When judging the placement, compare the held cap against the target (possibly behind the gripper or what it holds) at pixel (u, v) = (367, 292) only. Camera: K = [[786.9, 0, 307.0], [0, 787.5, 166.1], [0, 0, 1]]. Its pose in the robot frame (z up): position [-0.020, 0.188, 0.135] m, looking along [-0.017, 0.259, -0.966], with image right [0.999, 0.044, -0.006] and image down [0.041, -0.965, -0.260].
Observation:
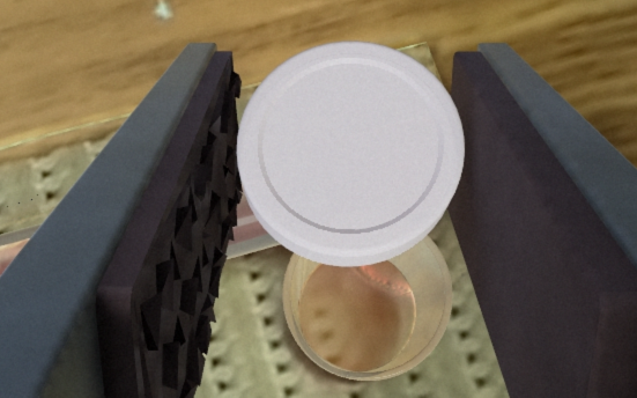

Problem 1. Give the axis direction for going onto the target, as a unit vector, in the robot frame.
[0.00, 0.00, -1.00]
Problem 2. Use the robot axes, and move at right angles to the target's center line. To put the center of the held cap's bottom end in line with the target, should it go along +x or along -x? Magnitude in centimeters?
0.4 cm +x
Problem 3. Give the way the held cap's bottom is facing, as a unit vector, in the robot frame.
[0.02, -0.04, -1.00]
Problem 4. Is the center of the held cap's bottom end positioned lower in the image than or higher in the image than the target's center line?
Higher
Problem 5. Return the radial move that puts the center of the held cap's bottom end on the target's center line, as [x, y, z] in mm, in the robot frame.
[3.5, -12.4, 0.0]
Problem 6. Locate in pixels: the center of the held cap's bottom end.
[348, 159]
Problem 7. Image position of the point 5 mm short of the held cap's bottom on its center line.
[349, 144]
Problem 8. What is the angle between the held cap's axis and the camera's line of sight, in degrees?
17.7
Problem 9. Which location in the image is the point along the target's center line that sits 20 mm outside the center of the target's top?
[381, 271]
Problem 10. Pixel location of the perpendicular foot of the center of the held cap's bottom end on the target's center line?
[378, 275]
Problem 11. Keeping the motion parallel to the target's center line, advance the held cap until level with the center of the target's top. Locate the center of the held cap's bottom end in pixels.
[342, 194]
